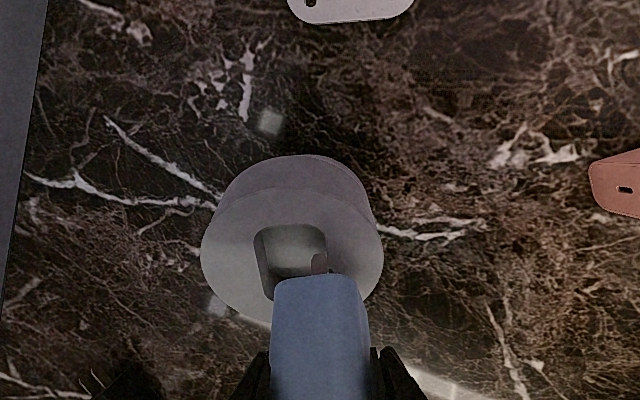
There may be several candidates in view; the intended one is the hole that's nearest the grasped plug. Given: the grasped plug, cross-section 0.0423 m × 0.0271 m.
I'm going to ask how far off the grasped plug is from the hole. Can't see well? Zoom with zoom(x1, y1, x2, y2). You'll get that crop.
zoom(170, 90, 480, 400)
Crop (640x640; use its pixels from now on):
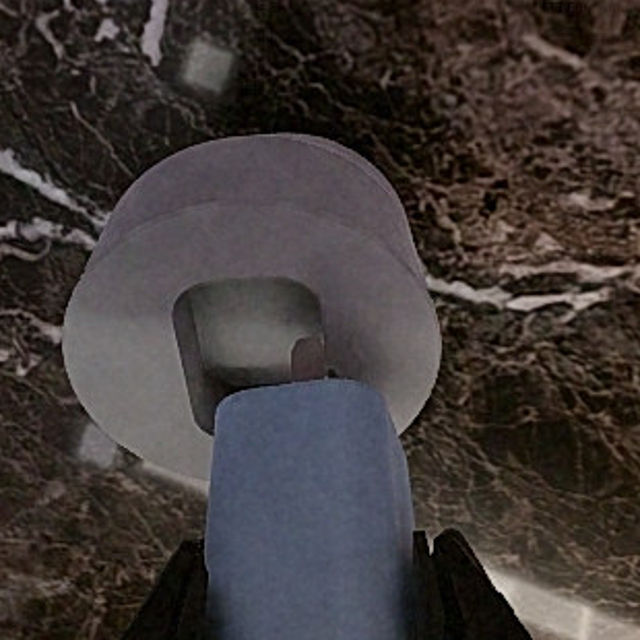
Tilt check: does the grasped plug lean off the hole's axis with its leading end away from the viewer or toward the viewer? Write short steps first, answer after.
If it were straight, the grasped plug would be seen about 42° from end-on
It's seen about 61° from end-on
Its tail end leans 61 - 42 = 19° away from the viewer, so its leading end points toward the viewer
Answer: toward
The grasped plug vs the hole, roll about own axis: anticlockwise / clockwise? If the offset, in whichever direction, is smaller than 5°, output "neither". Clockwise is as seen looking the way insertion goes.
anticlockwise
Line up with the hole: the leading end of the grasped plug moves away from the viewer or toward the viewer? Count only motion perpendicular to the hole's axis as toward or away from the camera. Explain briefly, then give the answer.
Leading end at [316, 355], hole at [254, 366]
Gap along the axis ≈ 6.0 mm
Pushed straight in, it lands at [315, 334]
Its miss has a component of 32.1 px toward the viewer
Scale that way ≈ 3.77 px/mm
Offset = 32.1 / 3.77 = 8.5 mm
Answer: away
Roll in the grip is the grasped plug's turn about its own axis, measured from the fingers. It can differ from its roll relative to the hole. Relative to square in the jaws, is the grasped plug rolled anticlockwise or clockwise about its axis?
anticlockwise
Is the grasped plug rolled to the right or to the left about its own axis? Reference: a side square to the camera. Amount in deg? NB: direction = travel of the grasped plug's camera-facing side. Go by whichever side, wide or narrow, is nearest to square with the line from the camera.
13° left
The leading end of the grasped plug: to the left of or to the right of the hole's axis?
right
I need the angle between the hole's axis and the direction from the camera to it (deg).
43
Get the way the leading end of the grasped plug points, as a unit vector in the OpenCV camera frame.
[-0.01, -0.76, 0.66]
